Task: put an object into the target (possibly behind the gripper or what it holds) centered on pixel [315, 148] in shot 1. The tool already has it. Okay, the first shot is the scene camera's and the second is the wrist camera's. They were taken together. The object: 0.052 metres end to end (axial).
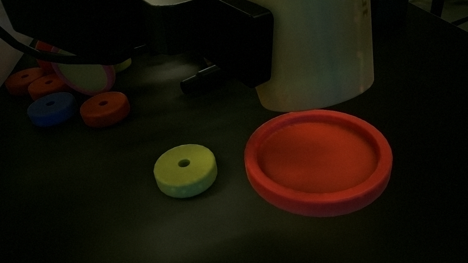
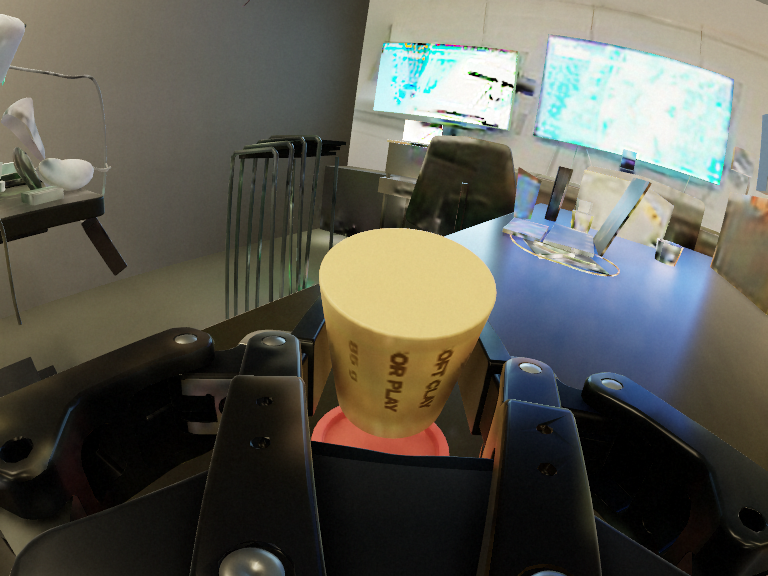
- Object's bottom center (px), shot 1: (315, 90)
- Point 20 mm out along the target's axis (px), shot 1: (315, 103)
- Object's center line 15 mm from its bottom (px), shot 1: (306, 46)
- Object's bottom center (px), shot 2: (390, 392)
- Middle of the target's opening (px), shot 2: (381, 442)
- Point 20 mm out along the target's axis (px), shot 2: (388, 403)
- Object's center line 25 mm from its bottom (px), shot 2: (398, 345)
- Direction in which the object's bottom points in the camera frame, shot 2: [-0.08, 0.78, 0.63]
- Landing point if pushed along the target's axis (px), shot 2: (381, 442)
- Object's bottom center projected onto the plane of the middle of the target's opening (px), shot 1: (314, 148)
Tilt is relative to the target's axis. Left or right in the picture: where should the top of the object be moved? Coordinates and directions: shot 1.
Right
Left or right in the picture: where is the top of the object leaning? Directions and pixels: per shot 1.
Left
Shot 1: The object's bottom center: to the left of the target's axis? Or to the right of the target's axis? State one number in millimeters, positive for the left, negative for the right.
0
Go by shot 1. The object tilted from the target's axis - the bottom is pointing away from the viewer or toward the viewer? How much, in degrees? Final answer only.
12° toward
